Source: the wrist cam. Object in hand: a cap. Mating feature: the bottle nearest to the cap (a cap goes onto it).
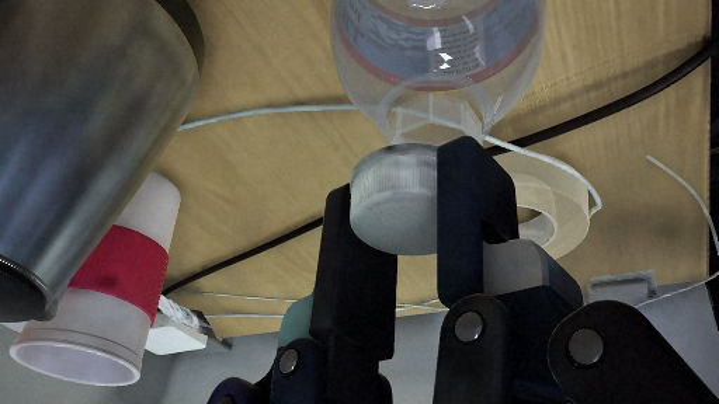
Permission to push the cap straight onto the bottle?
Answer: Not yet. Shift the cap 5.1 mm right and 3.2 mm away from the camera. Then guide it straight on.
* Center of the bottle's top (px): [434, 151]
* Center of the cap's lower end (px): [412, 182]
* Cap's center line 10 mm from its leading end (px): [411, 218]
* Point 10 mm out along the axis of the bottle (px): [433, 183]
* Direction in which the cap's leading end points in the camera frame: [0.07, -0.82, 0.56]
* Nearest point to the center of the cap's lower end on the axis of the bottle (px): [433, 191]
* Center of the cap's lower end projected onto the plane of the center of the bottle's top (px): [413, 142]
